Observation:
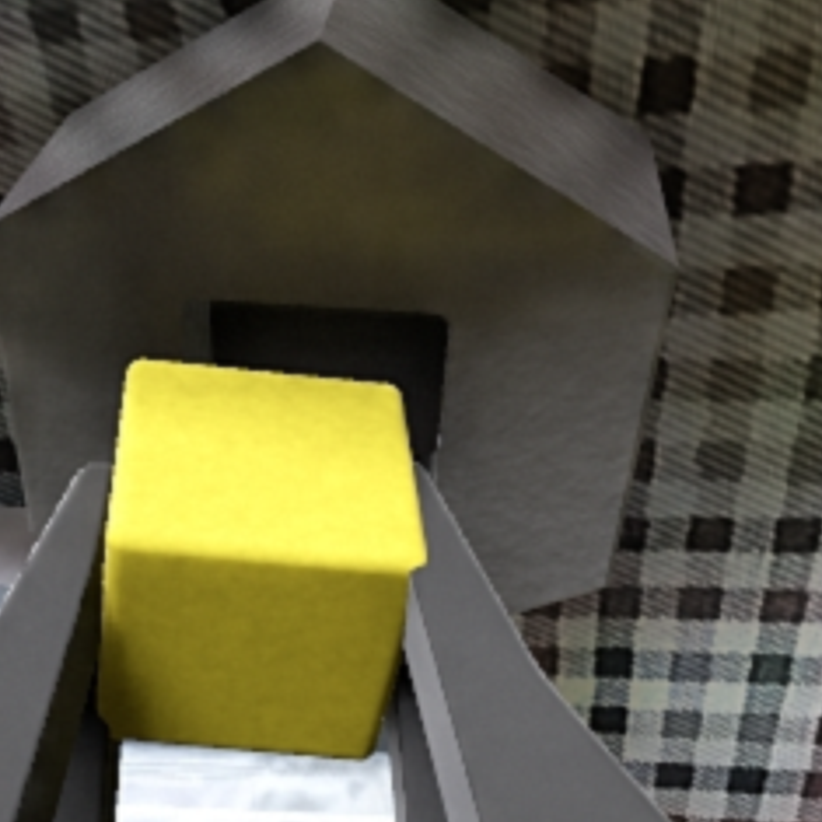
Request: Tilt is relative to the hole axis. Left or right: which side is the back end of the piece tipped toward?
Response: Right
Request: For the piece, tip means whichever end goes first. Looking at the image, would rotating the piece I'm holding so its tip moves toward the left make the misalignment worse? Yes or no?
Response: Yes
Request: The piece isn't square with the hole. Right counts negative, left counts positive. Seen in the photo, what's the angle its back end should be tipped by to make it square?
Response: 9°
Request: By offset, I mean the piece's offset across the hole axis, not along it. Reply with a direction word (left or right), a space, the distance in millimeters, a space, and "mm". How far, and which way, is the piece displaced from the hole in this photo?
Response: left 5.1 mm
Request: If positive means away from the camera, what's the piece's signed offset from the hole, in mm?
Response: -4.0 mm
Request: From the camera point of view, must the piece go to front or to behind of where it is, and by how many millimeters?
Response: To behind, 4.0 mm
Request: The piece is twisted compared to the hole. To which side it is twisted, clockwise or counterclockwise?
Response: Clockwise
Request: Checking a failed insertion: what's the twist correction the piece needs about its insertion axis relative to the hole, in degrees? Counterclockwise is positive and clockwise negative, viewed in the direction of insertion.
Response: 8°
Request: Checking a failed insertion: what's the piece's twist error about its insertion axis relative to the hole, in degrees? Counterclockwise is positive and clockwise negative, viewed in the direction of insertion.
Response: -8°
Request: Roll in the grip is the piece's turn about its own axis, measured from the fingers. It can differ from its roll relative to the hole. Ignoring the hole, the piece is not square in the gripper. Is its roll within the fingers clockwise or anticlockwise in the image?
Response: Clockwise
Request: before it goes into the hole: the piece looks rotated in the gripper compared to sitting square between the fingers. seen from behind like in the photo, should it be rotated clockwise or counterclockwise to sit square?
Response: counterclockwise
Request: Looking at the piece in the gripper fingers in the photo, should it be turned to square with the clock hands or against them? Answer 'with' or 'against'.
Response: against
